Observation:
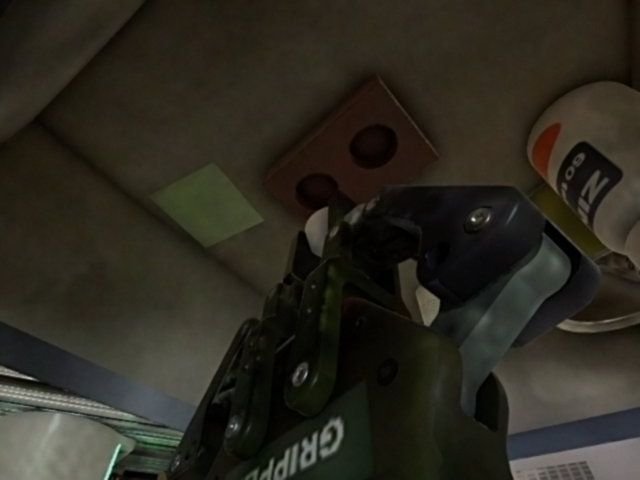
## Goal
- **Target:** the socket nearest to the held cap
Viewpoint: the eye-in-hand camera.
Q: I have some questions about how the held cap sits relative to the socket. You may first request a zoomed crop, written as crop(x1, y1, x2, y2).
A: crop(230, 100, 380, 250)
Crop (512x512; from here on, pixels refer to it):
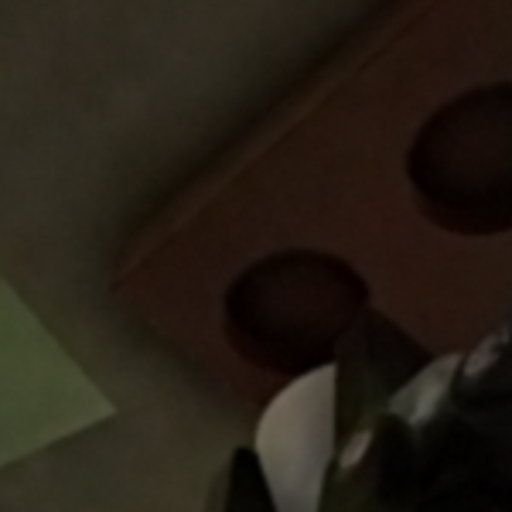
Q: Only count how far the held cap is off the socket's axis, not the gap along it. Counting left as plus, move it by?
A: 5.8 mm
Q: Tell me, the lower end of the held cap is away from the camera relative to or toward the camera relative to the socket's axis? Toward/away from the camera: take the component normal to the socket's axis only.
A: Toward
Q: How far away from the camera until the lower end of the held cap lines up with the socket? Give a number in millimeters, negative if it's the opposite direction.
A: 5.6
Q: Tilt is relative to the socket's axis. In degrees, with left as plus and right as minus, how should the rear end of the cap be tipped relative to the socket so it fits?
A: +14.2°
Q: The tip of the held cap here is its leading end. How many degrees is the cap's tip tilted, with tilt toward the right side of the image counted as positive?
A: -14.2°
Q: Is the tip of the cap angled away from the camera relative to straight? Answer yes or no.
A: no
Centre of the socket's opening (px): (295, 314)
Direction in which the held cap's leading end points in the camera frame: [-0.27, -0.72, 0.64]
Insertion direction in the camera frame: [-0.02, -0.68, 0.73]
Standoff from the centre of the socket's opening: 35.5 mm
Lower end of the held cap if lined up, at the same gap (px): (298, 452)
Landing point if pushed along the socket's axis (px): (329, 285)
